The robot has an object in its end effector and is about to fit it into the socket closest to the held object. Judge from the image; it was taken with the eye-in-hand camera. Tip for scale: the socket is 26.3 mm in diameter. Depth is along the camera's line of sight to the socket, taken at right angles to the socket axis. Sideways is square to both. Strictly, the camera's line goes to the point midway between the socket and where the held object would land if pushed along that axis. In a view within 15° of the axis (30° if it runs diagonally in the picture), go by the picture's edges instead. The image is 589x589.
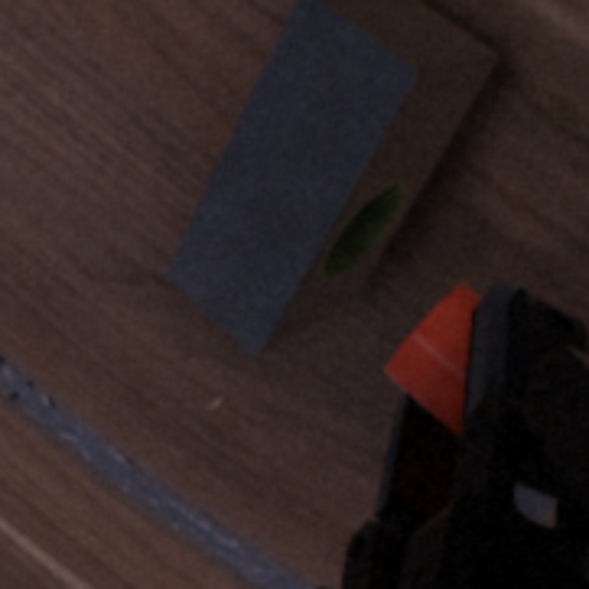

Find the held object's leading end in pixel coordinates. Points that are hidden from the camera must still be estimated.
(423, 327)
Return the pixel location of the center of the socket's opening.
(363, 231)
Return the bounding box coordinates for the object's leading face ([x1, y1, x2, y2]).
[383, 282, 463, 371]
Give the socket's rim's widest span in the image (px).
115 px
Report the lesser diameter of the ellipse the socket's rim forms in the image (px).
32 px
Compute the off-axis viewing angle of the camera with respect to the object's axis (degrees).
84.3 deg
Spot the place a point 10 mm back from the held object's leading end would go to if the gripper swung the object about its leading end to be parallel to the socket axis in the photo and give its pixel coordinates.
(460, 357)
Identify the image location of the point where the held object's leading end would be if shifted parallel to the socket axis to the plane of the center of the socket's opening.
(329, 250)
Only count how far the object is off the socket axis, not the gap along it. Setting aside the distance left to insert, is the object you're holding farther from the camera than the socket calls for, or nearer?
Nearer
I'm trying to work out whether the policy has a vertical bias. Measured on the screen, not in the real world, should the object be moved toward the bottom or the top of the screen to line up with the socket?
Top
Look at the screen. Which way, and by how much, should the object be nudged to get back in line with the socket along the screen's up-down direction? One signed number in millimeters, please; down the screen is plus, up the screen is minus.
-8.1 mm
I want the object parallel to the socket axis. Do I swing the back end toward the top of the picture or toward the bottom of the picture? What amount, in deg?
Up, 2.2 deg
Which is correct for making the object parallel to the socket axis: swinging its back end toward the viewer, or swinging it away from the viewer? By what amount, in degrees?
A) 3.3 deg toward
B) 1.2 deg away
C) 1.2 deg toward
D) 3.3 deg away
A
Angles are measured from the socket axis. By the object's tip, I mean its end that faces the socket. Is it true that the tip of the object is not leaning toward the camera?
No
